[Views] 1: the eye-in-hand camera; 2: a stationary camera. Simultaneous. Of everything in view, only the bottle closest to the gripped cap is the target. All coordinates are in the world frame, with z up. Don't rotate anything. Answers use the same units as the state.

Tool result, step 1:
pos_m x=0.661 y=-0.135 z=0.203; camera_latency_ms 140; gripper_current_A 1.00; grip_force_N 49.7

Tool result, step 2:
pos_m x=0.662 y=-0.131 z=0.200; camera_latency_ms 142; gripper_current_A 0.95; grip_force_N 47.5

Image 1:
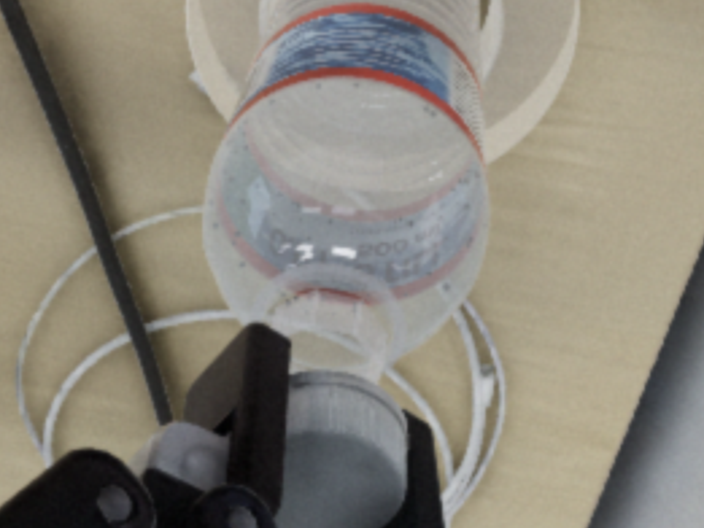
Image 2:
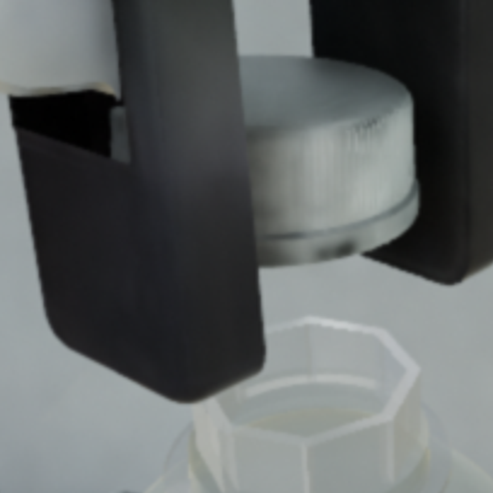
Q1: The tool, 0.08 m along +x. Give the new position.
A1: x=0.742 y=-0.131 z=0.200
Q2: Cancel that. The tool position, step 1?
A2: x=0.661 y=-0.135 z=0.203
